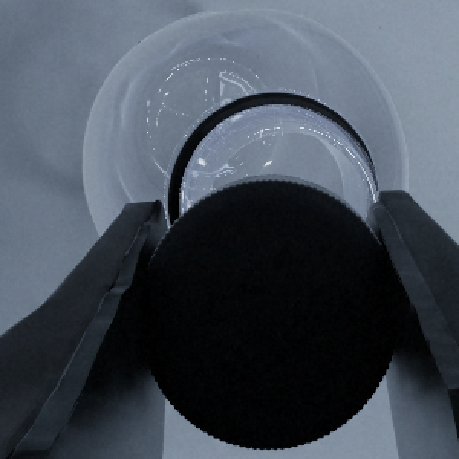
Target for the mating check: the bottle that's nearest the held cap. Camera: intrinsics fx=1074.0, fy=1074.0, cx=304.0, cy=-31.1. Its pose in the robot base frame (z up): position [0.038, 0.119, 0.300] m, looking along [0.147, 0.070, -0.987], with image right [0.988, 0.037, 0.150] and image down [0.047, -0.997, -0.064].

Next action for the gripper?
Tilt the held cap's rear end 8 degrees to the right and 6 degrees toward the bottom of the picture, pivoting on its leading end. Shift the held cap 3.1 mm to the right and 8.8 mm toward the top of the picture. Then push it straight on.

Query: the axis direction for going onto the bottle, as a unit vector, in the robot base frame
[0.00, 0.00, -1.00]

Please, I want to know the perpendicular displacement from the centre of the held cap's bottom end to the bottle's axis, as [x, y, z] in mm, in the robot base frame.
[2.8, 8.9, 0.0]

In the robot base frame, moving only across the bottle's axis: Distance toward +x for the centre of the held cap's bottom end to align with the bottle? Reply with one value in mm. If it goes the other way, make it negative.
2.8

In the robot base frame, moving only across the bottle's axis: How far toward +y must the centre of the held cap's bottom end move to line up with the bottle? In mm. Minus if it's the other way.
8.9
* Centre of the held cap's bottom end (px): [270, 297]
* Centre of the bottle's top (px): [288, 215]
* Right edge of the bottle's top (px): [381, 213]
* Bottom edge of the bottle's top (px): [288, 312]
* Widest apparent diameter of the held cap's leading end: 249 px
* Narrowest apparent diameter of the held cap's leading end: 239 px
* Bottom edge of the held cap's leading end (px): [270, 424]
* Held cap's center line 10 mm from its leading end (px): [269, 308]
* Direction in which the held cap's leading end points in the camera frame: [-0.02, 0.17, 0.99]
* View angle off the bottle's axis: 12 degrees
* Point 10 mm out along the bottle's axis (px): [299, 229]
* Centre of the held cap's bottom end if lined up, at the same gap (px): [295, 224]
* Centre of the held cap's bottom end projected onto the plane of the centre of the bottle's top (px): [264, 284]
